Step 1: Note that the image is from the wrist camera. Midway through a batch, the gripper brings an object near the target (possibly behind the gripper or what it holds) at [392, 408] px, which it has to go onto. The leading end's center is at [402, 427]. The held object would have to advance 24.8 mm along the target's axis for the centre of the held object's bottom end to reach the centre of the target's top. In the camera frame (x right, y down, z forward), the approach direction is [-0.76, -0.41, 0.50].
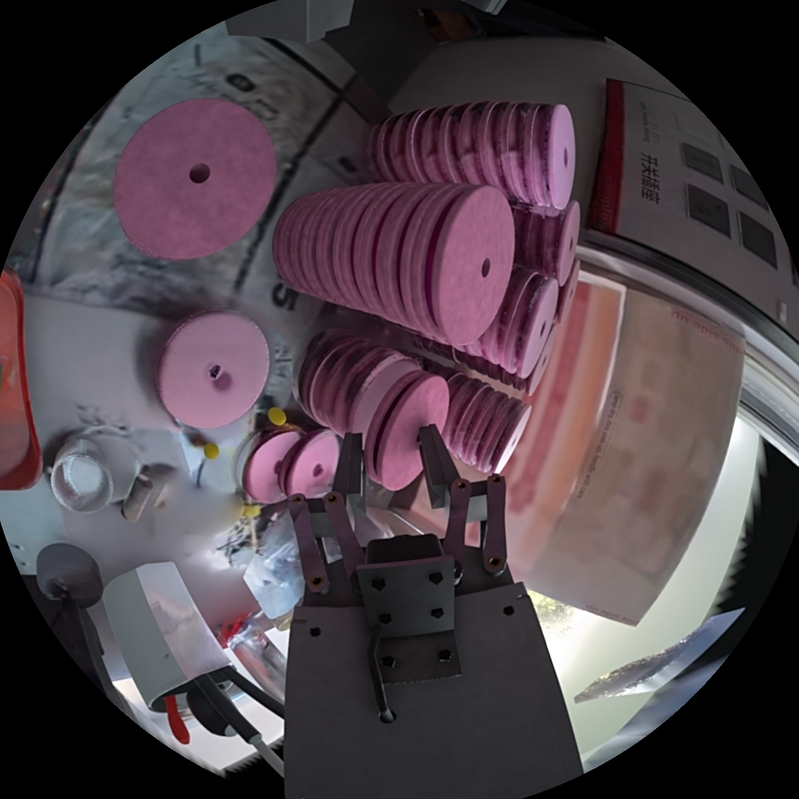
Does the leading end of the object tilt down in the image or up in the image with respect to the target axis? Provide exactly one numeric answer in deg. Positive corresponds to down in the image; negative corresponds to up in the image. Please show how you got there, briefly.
Leading end at [402, 427]
10 mm back along its center line: [413, 432]
If it were straight, that would be at [413, 433]
The difference has a component of 1.4 px up in the image
At about 1.4 px/mm, that's 1.4 / 1.4 = 1.0 mm
Its rear end leans asin(1.0 / 10) = 6° that way, so its leading end points down in the image
Answer: 6
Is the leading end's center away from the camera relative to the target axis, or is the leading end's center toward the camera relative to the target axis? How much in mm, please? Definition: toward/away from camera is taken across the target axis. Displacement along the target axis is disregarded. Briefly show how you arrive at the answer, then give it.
Leading end at [402, 427], target at [392, 408]
Gap along the axis ≈ 24.8 mm
Pushed straight on, it lands at [377, 412]
Its miss has a component of 10.5 px toward the camera
Scale that way ≈ 0.65 px/mm
Offset = 10.5 / 0.65 = 16.2 mm
Answer: toward, 16.2 mm
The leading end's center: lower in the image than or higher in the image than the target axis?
lower
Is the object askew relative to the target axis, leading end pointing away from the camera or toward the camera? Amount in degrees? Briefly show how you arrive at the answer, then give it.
If it were straight, the object would be seen about 64° from end-on
It's seen about 64° from end-on
Its rear end leans 64 - 64 = 0°
Answer: 0 degrees
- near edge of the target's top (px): [364, 391]
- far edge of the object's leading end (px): [421, 437]
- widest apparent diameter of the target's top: 107 px
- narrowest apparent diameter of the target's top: 55 px
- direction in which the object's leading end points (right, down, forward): [-0.82, -0.33, 0.47]
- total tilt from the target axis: 6 degrees
